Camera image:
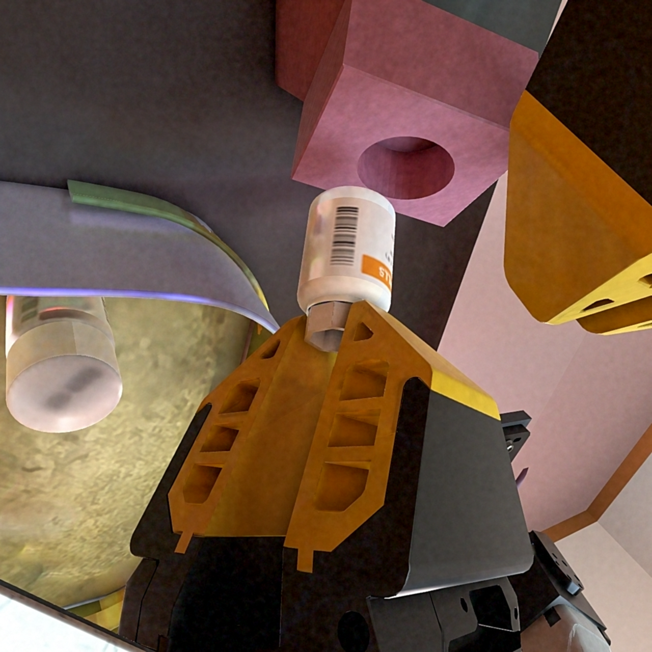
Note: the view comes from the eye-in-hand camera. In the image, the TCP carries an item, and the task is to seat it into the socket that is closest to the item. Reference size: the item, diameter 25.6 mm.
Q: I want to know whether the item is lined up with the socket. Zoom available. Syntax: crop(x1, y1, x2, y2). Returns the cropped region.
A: crop(110, 0, 450, 340)
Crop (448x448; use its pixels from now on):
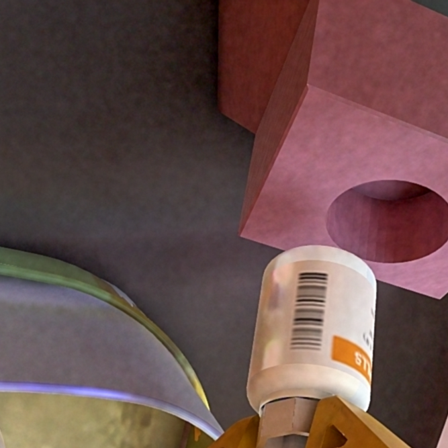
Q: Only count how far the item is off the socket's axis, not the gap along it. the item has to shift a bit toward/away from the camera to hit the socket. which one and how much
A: away, 5 mm
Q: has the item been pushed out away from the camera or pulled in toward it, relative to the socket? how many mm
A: pulled in toward the camera, 5 mm
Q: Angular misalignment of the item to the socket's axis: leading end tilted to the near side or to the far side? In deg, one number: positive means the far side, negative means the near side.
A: 3.8
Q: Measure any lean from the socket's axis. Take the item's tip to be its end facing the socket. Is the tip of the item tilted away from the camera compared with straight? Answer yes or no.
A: yes
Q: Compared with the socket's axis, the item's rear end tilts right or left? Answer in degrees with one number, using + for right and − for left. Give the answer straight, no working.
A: 1.2
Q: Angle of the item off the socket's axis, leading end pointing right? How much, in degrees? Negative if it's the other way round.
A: -1.2
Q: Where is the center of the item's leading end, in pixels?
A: (319, 280)
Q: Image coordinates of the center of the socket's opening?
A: (388, 225)
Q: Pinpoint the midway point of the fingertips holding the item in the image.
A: (306, 413)
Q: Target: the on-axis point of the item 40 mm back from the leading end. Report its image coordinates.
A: (303, 441)
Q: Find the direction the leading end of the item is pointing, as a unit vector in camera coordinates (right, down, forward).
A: [0.11, -0.91, 0.41]
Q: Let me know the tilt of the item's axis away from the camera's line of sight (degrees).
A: 52.8°
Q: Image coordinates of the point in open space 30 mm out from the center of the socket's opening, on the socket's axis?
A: (379, 333)
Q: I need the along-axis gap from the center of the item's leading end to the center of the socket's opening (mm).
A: 20 mm
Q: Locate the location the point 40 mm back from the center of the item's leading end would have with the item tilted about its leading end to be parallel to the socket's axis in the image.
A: (299, 445)
